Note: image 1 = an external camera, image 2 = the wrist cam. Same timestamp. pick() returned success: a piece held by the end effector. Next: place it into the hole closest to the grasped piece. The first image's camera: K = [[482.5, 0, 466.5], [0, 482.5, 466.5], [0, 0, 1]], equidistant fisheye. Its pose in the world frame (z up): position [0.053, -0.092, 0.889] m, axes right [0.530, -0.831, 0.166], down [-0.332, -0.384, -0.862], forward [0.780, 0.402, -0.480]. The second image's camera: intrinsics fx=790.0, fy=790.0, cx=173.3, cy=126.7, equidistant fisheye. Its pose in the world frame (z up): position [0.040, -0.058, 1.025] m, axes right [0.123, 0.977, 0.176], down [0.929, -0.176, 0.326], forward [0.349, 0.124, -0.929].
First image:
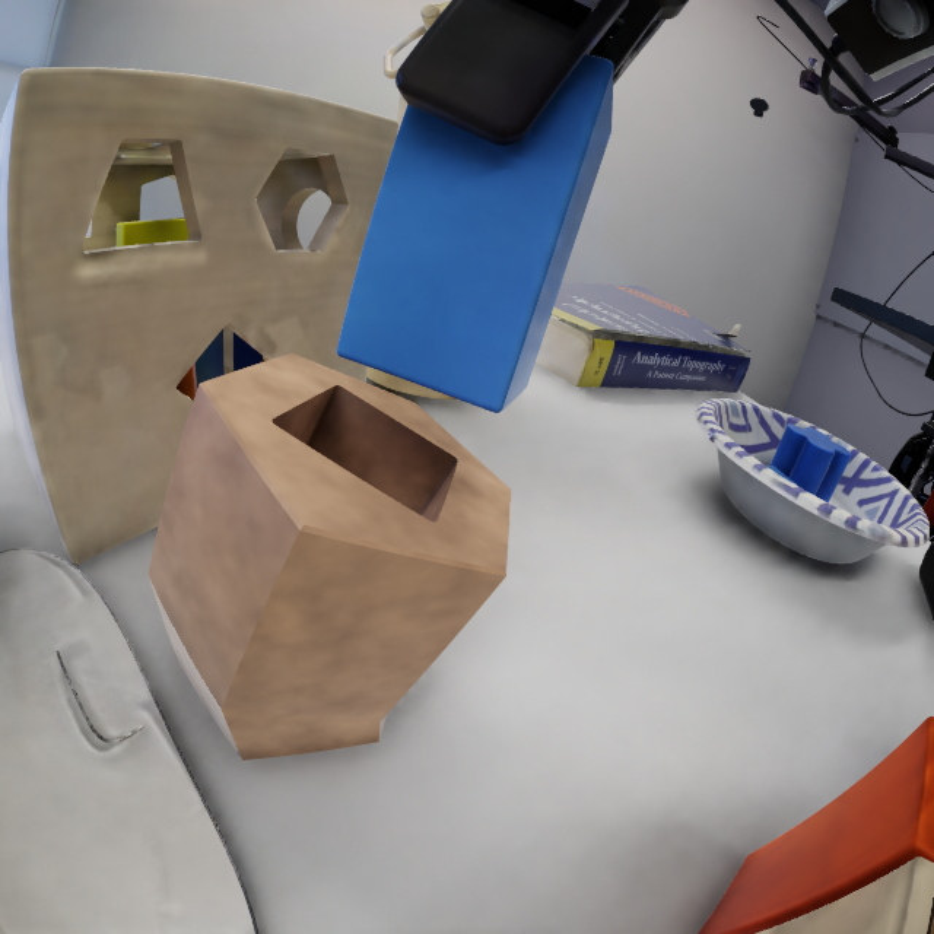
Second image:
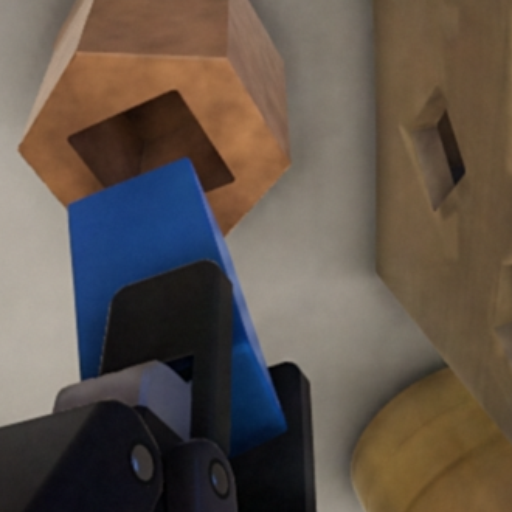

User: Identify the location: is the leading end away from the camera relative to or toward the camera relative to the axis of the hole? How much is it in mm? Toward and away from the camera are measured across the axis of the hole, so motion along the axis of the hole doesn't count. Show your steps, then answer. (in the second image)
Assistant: The second image: leading end at [149, 226], hole at [151, 159]
The first image: leading end at [440, 373], hole at [377, 442]
Let g be the gap along the axis, d the offset away from the second image's camera, and s the offset to the right in the second image
s ≈ 1.8 mm
In the second image it looks 15.7 mm out along the axis: 0.63 g + 0.77 d - 0.01 s = 15.7
In the first image it looks 17.1 mm out along the axis: 0.92 g + 0.3 d + 0.27 s = 17.1
Solving: g = 15.6 mm, d = 7.7 mm
Answer: Away, 7.7 mm

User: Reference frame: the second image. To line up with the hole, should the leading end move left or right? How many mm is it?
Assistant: Left, 1.8 mm

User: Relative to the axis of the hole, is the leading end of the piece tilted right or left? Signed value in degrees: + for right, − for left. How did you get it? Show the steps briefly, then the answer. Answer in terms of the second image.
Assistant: Leading end at [149, 226]
30 mm back along its center line: [166, 312]
If it were straight, that would be at [135, 325]
The difference has a component of 28.9 px right
At about 4.87 px/mm, that's 28.9 / 4.87 = 5.9 mm
Its back end leans asin(5.9 / 30) = 11° that way, so its leading end points left
Answer: -11

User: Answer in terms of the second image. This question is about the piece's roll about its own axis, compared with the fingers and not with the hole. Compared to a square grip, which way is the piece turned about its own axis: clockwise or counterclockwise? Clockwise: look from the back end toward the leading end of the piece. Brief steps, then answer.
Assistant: Across its leading end, its midline runs from [90, 248] to [209, 203]
Square in the fingers, that would run from [96, 256] to [204, 195]
So it's rolled about 10° clockwise
Answer: Clockwise

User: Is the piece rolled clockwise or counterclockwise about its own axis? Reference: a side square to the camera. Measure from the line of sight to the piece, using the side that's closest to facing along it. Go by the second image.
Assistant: Counterclockwise

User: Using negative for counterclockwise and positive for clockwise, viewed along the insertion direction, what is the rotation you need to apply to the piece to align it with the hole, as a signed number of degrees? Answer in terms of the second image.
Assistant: -10°

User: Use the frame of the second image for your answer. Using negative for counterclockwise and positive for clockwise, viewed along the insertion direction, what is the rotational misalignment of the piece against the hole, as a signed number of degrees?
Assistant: +10°

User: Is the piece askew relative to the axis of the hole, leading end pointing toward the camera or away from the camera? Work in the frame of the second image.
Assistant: Away
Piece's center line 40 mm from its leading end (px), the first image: [506, 170]
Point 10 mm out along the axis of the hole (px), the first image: [403, 398]
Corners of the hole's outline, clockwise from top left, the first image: [269, 420], [337, 383], [459, 459], [436, 525]
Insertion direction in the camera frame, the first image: [-0.52, 0.78, 0.35]
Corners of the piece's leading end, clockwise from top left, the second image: [64, 202], [187, 154], [228, 248], [114, 291]
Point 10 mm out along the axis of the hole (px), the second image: [147, 186]
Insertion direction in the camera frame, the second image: [0.08, -0.59, 0.80]
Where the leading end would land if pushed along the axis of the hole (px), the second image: [155, 183]
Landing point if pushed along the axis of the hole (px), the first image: [400, 440]

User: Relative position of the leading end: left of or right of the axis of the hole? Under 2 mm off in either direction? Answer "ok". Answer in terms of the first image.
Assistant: Right
